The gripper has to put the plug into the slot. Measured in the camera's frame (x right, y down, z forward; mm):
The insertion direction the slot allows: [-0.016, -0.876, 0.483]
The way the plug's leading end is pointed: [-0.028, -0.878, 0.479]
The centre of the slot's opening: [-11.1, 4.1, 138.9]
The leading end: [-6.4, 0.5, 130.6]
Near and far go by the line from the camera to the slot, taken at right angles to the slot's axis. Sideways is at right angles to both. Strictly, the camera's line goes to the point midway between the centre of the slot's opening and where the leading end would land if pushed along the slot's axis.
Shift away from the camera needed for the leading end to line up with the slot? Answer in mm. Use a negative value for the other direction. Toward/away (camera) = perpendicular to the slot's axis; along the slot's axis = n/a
+9.3

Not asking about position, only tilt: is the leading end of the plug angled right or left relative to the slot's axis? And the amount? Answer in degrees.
Left, 0.7°

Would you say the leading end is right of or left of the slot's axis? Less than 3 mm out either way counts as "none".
Right
